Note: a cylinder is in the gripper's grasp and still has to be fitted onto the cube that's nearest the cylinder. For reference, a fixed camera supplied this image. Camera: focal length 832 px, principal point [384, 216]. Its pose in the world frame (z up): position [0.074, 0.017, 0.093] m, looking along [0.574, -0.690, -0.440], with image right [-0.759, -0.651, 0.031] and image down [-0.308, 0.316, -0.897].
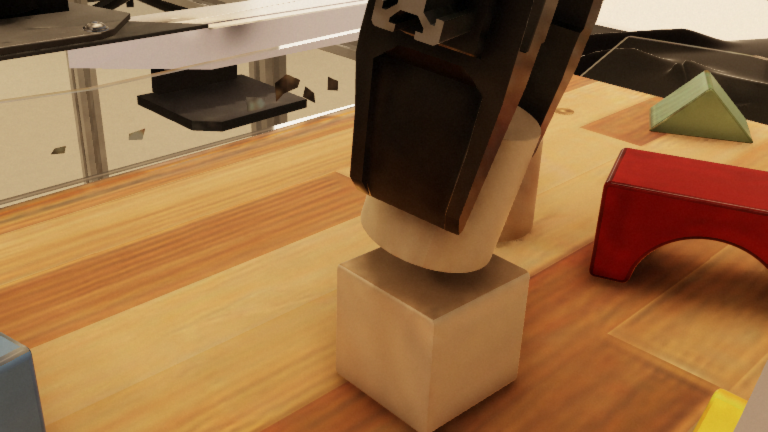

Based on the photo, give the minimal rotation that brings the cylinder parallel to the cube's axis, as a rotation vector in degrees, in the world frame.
[-9, 12, 0]

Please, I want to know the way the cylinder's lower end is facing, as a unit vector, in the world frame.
[0.20, 0.15, -0.97]

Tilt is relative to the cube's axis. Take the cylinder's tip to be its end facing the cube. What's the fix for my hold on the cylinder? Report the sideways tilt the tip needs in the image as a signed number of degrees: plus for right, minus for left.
14°

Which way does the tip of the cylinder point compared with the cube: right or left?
Left

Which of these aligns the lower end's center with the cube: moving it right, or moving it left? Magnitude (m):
Right, 0.0020 m

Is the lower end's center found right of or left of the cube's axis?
Left

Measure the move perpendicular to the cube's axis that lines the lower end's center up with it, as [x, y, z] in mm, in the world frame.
[-2.7, 0.3, 0.0]

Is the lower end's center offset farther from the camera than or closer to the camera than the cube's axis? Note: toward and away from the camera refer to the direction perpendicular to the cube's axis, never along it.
Farther

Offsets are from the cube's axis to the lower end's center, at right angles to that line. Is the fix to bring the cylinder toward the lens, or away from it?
Toward the lens, 1.8 mm.
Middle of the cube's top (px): [433, 266]
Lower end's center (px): [425, 234]
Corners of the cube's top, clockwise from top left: [334, 262], [433, 222], [532, 270], [433, 321]
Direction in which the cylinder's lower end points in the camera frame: [-0.28, 0.85, 0.44]
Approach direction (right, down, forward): [-0.03, 0.90, 0.44]
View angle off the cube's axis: 61 degrees
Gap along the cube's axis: 0.0065 m
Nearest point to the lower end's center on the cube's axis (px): [435, 239]
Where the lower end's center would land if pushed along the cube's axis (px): [424, 261]
